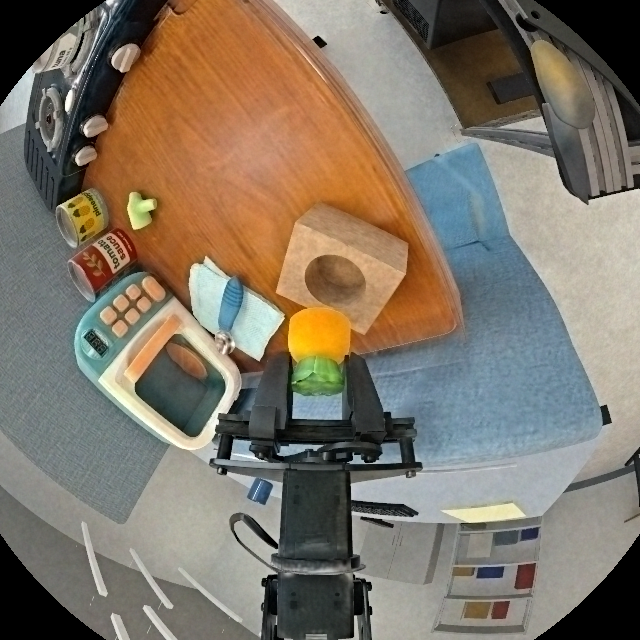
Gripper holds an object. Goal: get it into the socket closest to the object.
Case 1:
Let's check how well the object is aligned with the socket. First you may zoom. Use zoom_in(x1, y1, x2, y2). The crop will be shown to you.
zoom_in(200, 220, 410, 430)
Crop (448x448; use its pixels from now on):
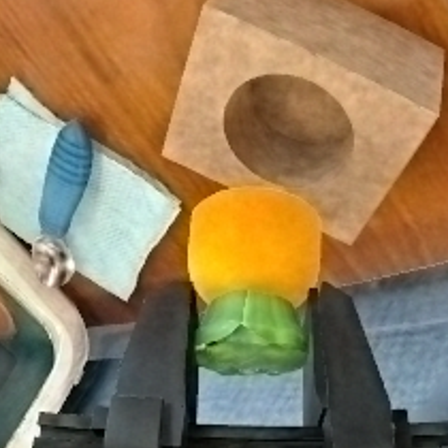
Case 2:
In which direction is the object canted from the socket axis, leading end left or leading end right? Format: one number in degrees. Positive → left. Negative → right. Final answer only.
19.4
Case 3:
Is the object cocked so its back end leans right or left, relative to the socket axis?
right
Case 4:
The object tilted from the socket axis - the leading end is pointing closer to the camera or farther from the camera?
closer
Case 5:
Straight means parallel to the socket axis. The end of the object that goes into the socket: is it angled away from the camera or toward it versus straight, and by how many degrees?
Toward the camera, 12.6°
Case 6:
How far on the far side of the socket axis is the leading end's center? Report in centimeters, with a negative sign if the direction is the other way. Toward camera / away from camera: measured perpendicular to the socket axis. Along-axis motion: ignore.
1.2
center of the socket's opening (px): [286, 134]
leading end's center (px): [256, 218]
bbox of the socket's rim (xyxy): [223, 73, 354, 188]
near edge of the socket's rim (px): [312, 81]
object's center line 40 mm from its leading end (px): [248, 354]
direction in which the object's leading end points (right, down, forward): [0.05, -0.87, 0.50]
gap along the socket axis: 2.6 cm
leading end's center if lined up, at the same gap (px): [261, 185]
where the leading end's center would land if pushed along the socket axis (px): [281, 166]
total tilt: 22.9°
